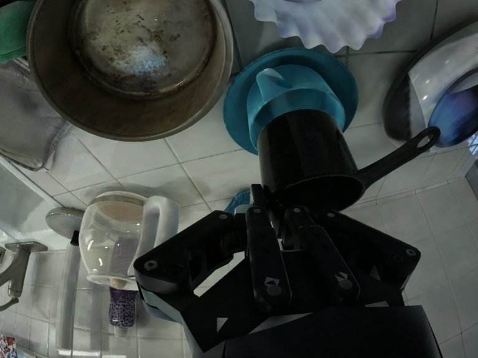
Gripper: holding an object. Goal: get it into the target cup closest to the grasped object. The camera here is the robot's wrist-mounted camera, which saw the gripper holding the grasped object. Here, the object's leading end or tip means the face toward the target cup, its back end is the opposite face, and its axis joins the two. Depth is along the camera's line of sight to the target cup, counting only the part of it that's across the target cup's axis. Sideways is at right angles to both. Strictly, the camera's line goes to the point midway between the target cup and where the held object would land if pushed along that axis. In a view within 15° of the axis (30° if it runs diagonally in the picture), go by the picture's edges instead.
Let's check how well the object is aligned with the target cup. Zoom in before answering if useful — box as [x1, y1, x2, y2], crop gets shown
[190, 30, 410, 250]
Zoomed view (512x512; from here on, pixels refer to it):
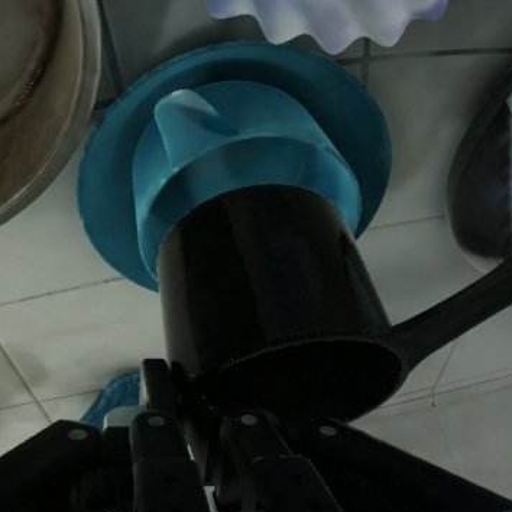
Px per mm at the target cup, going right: 2.4
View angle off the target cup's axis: 46°
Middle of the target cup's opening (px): [254, 231]
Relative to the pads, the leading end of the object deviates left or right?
Left
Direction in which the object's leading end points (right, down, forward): [-0.08, -0.86, 0.51]
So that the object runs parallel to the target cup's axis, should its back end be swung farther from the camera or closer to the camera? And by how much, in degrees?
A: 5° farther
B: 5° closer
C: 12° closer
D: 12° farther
B
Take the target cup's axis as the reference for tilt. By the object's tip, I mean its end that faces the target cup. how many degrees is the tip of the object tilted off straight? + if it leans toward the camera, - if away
+5°
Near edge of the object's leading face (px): [227, 186]
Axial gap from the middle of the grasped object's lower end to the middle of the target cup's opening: 21.8 mm
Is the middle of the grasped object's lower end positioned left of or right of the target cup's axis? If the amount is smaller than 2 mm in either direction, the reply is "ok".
Left
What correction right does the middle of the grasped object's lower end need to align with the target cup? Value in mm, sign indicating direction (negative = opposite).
+3.2
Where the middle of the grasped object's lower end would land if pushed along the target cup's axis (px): [238, 209]
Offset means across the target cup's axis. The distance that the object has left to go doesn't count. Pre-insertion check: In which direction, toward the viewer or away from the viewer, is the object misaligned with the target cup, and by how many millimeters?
Toward the viewer, 14.2 mm
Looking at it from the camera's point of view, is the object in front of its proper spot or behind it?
front
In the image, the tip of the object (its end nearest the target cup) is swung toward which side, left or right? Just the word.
right
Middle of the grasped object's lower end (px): [252, 249]
